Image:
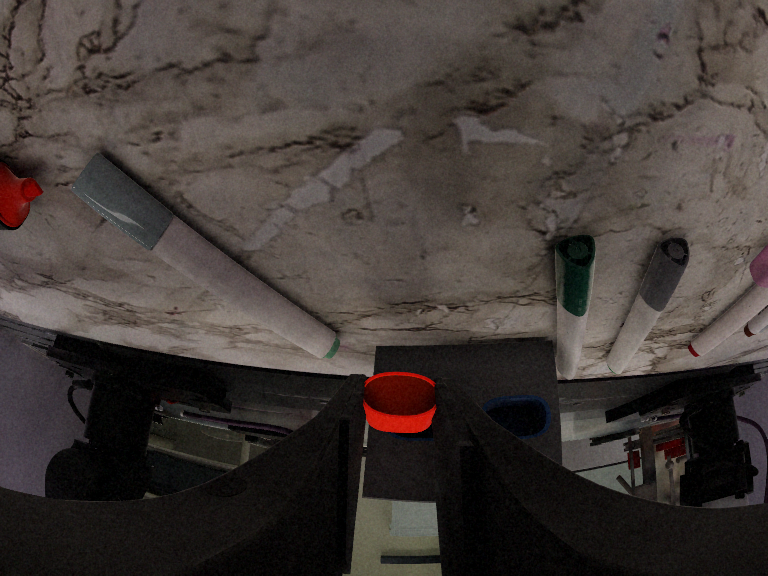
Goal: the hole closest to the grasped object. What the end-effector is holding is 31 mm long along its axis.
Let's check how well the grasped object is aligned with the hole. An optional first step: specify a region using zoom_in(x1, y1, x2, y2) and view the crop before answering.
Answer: zoom_in(320, 330, 480, 490)
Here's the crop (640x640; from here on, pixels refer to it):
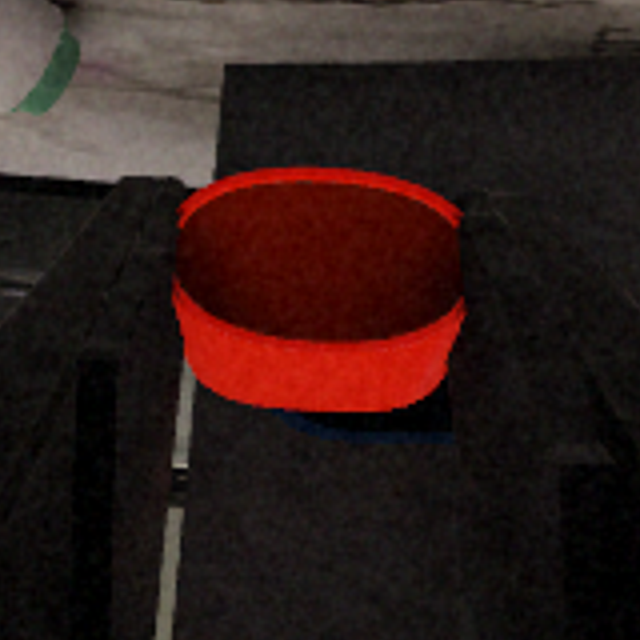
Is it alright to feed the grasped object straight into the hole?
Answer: No. Tilt the grasped object's tail end 10° to the left, pivoting on its leading end. Move the grasped object 6.2 mm to the right. Then slide it straight in.
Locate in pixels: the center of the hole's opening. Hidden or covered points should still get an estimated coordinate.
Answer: (398, 356)
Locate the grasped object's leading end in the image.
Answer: (317, 329)
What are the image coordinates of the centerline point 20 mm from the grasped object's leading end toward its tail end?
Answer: (320, 287)
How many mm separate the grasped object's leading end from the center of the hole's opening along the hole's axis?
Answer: Hard to tell from nearly end-on: about 10 to 27 mm. A look from the side would settle it.
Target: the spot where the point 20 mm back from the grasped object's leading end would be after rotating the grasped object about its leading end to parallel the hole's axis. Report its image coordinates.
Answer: (279, 288)
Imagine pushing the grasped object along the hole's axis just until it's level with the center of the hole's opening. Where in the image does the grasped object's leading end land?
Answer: (342, 356)
